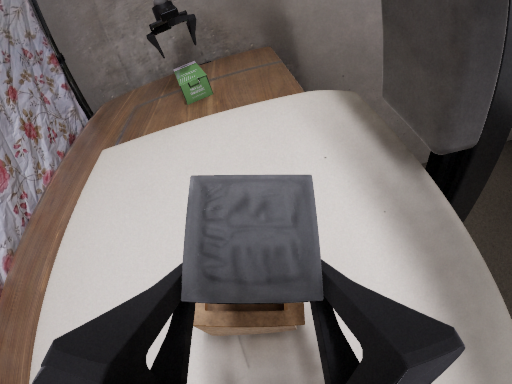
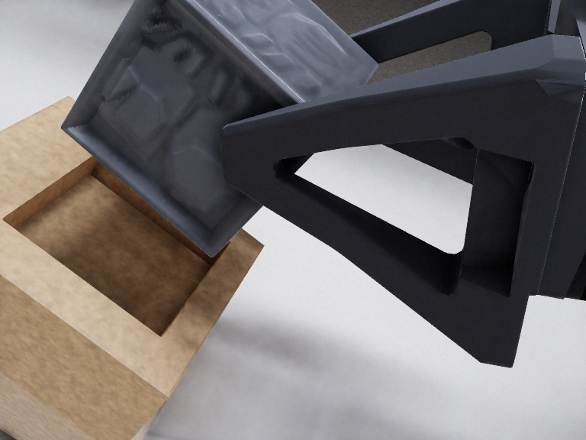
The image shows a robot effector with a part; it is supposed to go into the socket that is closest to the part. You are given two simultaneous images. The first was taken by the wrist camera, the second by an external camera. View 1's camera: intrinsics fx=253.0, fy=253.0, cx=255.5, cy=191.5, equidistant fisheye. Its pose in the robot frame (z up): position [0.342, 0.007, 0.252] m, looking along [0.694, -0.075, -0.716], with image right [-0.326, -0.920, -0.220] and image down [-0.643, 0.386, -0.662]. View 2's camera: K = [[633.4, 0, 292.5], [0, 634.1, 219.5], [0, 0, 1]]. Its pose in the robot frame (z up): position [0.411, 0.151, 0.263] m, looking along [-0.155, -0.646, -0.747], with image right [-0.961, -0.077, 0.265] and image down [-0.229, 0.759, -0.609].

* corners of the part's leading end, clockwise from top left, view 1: [209, 216], [294, 216], [299, 302], [206, 303]
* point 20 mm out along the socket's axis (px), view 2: [157, 191]

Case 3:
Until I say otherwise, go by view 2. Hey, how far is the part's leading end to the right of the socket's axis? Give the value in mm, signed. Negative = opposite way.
0
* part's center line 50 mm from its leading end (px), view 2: [275, 33]
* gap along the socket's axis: 35 mm
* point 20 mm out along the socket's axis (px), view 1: [247, 265]
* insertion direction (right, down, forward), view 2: [-0.55, 0.64, 0.53]

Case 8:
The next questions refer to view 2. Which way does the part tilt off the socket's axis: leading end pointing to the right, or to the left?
left

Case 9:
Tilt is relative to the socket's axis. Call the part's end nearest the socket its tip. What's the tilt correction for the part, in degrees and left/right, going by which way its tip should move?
4° right
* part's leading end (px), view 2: [181, 154]

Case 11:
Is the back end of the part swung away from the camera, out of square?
No

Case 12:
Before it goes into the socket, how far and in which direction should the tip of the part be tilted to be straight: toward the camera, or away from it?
4° toward the camera
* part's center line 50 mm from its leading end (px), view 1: [251, 236]
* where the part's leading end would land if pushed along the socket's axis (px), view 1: [249, 271]
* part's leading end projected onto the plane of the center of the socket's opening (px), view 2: [133, 227]

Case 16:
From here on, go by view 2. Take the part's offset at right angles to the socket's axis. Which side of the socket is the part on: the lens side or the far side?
the far side
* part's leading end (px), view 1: [252, 259]
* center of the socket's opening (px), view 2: [130, 232]
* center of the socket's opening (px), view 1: [246, 271]

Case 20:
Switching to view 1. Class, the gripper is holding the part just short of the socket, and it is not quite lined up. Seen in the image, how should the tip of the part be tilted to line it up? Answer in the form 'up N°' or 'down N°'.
down 5°

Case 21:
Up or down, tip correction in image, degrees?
Down 5°
